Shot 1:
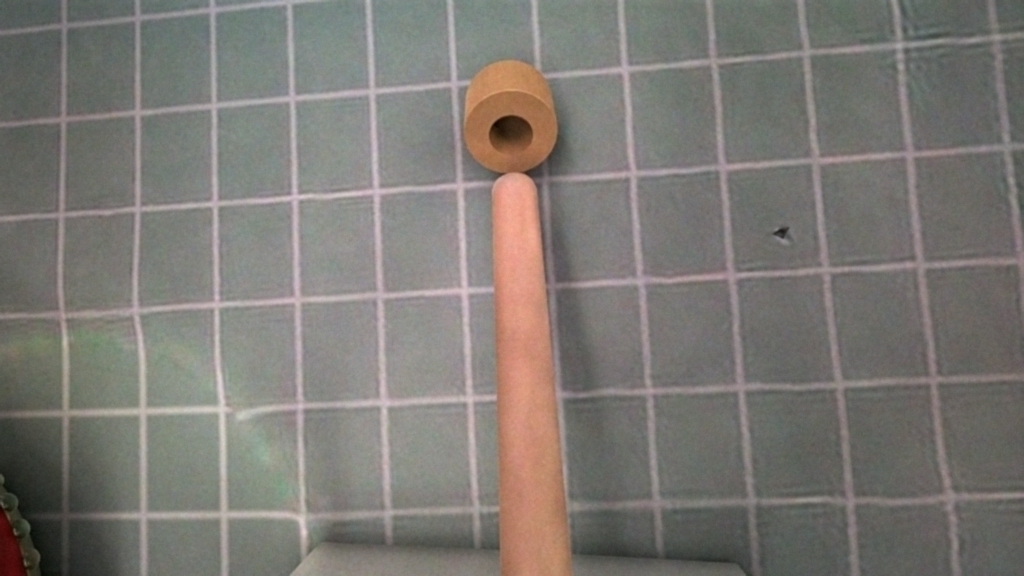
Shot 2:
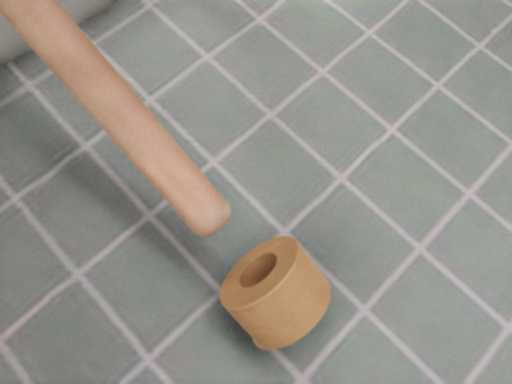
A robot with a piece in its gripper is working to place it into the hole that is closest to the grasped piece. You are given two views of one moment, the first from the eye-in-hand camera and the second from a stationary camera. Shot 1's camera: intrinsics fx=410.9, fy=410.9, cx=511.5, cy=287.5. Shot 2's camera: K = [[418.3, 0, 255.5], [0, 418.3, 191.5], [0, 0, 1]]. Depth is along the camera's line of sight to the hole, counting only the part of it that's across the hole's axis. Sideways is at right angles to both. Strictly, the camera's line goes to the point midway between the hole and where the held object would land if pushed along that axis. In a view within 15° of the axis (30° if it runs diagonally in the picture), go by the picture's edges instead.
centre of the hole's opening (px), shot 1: (510, 135)
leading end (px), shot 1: (513, 183)
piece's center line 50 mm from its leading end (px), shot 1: (521, 312)
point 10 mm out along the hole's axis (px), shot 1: (512, 152)
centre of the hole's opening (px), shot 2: (257, 269)
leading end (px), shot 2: (218, 226)
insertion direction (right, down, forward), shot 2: [0.58, 0.75, 0.32]
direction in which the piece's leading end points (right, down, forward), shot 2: [0.62, 0.75, 0.22]
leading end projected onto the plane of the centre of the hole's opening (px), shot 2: (251, 265)
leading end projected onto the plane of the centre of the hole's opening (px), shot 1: (511, 149)
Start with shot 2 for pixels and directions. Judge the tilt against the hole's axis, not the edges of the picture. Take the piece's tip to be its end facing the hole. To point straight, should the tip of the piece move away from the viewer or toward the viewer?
away
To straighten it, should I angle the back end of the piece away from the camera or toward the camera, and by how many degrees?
Toward the camera, 6 degrees
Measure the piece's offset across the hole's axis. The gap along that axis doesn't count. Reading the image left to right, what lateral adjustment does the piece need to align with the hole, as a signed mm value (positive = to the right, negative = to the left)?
+1 mm
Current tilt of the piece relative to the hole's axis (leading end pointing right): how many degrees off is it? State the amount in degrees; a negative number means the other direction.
+1
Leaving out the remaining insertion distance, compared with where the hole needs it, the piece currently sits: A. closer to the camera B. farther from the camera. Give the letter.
B
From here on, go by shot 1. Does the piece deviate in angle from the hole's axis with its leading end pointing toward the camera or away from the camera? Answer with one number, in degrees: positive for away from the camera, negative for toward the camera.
-6
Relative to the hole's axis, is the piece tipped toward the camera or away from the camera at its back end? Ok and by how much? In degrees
away, 6°
